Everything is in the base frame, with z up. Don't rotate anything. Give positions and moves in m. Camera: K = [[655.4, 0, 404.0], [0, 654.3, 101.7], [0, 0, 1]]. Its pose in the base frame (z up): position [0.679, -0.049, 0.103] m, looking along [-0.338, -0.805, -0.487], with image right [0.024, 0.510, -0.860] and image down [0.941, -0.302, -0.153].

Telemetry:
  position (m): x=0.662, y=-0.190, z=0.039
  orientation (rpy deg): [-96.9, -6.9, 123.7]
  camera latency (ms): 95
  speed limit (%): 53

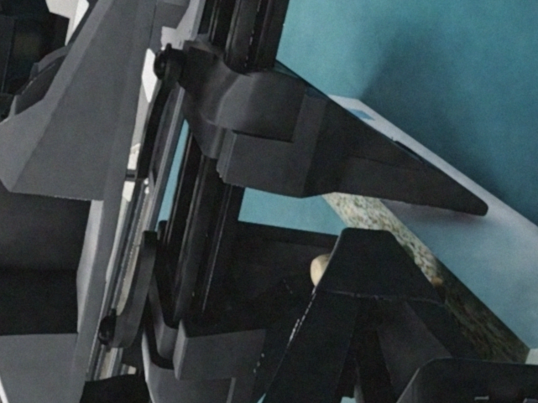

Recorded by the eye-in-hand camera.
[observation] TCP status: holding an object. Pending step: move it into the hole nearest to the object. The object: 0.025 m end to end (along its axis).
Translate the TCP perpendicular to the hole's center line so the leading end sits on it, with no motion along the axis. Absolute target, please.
x=0.670, y=-0.191, z=0.039
